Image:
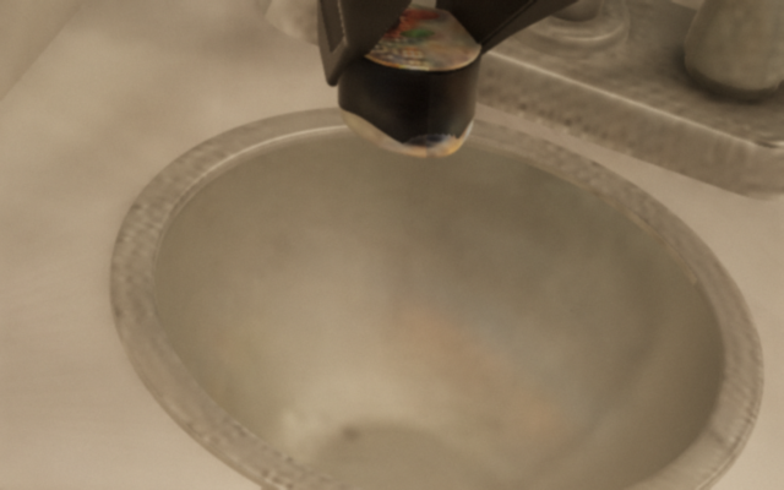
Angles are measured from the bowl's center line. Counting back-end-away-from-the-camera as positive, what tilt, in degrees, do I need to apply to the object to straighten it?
-5.8 degrees
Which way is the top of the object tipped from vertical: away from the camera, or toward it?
away
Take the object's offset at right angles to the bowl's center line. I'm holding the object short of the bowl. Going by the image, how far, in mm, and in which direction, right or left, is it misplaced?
17.8 mm, left
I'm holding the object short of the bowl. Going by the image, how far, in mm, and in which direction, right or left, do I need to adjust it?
17.8 mm, right
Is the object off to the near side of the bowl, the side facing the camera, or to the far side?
far
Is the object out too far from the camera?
Yes
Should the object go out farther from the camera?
No
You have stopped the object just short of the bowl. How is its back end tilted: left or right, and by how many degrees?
Left, 3.4°
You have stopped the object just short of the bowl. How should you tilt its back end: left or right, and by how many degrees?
Right, 3.4°
